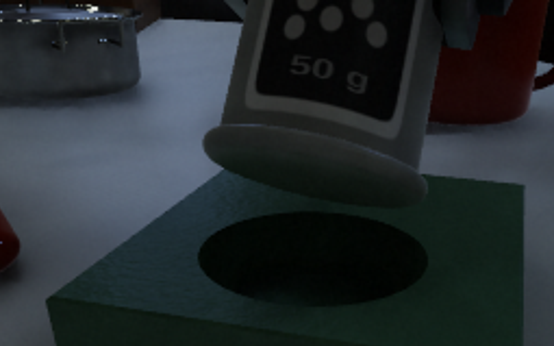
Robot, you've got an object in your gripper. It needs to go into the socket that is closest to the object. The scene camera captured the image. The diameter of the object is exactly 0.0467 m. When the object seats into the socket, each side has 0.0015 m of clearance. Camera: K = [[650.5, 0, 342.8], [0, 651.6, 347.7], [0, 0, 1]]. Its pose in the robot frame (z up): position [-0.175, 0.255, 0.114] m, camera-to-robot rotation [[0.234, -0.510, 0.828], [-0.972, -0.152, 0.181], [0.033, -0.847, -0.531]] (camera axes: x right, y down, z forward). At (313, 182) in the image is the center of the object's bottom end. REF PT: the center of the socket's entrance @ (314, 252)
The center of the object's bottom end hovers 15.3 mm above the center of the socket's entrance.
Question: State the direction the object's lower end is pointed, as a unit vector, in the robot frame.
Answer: [-0.50, 0.06, -0.86]
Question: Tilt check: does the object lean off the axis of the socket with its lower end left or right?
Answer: left
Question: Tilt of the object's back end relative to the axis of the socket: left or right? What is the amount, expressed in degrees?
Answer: right, 11°
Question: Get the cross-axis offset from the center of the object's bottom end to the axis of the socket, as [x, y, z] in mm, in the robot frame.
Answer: [-0.6, -0.4, 0.0]
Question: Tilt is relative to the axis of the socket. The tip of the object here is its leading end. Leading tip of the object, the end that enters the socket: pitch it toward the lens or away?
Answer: Away
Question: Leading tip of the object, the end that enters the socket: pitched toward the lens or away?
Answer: Toward the lens
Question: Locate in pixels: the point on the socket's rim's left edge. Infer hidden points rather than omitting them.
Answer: (199, 250)
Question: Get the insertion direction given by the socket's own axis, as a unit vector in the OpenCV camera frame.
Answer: [-0.03, 0.85, 0.53]
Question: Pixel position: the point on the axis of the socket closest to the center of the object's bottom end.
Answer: (314, 183)
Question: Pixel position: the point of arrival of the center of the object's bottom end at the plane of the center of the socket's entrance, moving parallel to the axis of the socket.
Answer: (313, 251)
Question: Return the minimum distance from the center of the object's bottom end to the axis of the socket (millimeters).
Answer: 0.7 mm
